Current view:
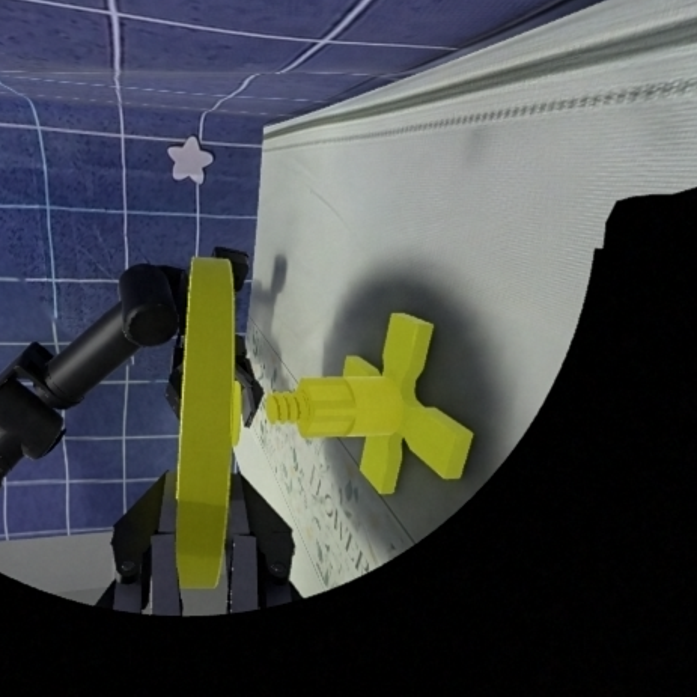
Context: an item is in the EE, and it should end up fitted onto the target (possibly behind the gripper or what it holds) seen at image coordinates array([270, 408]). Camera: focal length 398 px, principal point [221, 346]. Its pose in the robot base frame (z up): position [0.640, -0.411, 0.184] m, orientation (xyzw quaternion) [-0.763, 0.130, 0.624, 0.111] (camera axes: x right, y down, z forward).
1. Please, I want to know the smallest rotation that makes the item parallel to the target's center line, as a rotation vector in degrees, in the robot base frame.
[5, 6, 0]
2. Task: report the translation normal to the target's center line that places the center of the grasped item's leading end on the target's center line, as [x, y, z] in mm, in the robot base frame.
[-4.6, 3.5, 0.0]
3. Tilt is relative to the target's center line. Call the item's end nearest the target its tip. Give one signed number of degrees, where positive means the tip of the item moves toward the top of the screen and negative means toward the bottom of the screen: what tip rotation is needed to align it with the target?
4
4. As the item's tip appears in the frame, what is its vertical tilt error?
Tip tilted down
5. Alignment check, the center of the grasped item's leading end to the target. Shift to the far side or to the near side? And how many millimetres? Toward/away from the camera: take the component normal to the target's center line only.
Unclear from this view: probably between 0.0 mm and 14.0 mm to the far side. A closer look or another angle would help.
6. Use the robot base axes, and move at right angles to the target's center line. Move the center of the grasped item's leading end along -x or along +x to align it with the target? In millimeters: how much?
Hard to tell from this view: somewhere between 9.0 mm -x and 3.0 mm +x. I'd look again from closer, or from another side.
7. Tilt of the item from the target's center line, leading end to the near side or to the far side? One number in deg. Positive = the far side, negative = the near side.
-7
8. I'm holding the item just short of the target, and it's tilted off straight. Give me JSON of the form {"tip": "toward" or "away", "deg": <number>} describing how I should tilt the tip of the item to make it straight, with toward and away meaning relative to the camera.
{"tip": "away", "deg": 7}
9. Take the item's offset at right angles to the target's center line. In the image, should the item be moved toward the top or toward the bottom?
Top
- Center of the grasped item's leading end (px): [237, 413]
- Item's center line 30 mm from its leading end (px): [191, 411]
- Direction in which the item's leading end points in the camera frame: [1.00, 0.05, 0.07]
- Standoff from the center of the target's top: 23.7 mm
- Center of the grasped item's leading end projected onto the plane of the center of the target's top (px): [272, 412]
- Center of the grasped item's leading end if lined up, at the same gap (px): [235, 409]
